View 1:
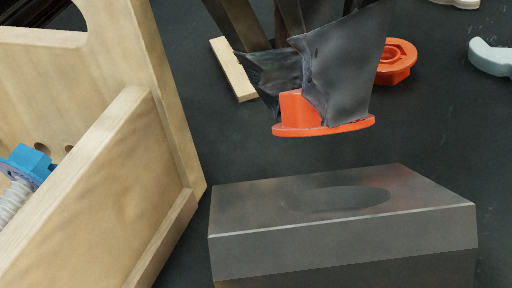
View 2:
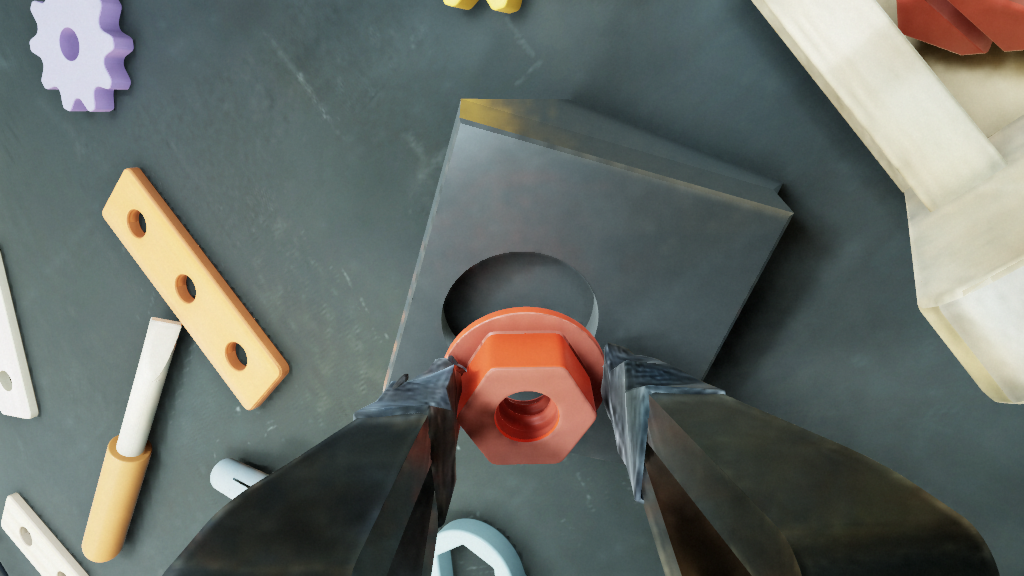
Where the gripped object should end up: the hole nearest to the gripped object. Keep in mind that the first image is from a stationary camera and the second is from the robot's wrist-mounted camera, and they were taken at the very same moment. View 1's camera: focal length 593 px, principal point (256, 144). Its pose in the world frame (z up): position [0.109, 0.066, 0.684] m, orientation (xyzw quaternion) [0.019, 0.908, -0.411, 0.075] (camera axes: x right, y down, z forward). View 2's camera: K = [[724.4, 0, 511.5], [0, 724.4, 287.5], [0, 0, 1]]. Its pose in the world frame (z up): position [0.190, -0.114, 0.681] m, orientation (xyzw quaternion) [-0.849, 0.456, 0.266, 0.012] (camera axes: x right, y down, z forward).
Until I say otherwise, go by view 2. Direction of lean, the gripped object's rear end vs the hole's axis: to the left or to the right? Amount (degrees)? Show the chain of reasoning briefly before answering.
Leading end at (523, 375)
10 mm back along its center line: (526, 406)
If it were straight, that would be at (526, 406)
The difference has a component of 0.3 px to the left
At about 5.09 px/mm, that's 0.3 / 5.09 = 0.1 mm
Its rear end leans asin(0.1 / 10) = 1° that way, so its leading end points to the right
Final answer: 1 degree left

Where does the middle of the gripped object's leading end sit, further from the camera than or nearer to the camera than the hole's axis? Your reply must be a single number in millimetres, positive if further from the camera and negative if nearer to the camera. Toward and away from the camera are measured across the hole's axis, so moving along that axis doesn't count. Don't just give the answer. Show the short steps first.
View 2: leading end at (523, 375), hole at (520, 321)
View 1: leading end at (323, 128), hole at (336, 198)
Let g be the gap along the axis, d the offset away from view 2's camera, and s the offset to the right in view 2
s ≈ -0.1 mm
In view 2 it looks 11.4 mm out along the axis: 0.55 g + 0.84 d = 11.4
In view 1 it looks 23.5 mm out along the axis: 0.97 g + 0.12 d + 0.2 s = 23.5
Solving: g = 24.6 mm, d = -2.5 mm
Final answer: -2.5

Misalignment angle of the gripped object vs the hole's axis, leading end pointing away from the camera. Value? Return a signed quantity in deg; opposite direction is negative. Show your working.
If it were straight, the gripped object would be seen about 37° from end-on
It's seen about 37° from end-on
Its rear end leans 37 - 37 = 0°
Final answer: 0

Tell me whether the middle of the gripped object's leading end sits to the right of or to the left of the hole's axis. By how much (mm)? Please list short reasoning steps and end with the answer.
Leading end at (523, 375), hole at (520, 321)
Gap along the axis ≈ 24.5 mm
Pushed straight in, it lands at (518, 312)
Its miss has a component of 0.6 px to the left
Scale that way ≈ 4.19 px/mm
Offset = 0.6 / 4.19 = 0.1 mm
Final answer: 0.1 mm left
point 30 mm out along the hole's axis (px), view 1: (327, 111)
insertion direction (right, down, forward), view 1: [0.11, 0.98, 0.13]
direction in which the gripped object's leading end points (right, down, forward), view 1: [0.13, 0.98, 0.14]
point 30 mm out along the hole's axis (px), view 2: (526, 401)
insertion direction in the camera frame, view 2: [-0.04, -0.51, 0.86]
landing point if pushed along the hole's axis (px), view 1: (330, 199)

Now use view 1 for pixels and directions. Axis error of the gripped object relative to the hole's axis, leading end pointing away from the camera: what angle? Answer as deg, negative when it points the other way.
1

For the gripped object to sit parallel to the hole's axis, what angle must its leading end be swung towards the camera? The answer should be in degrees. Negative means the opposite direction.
1
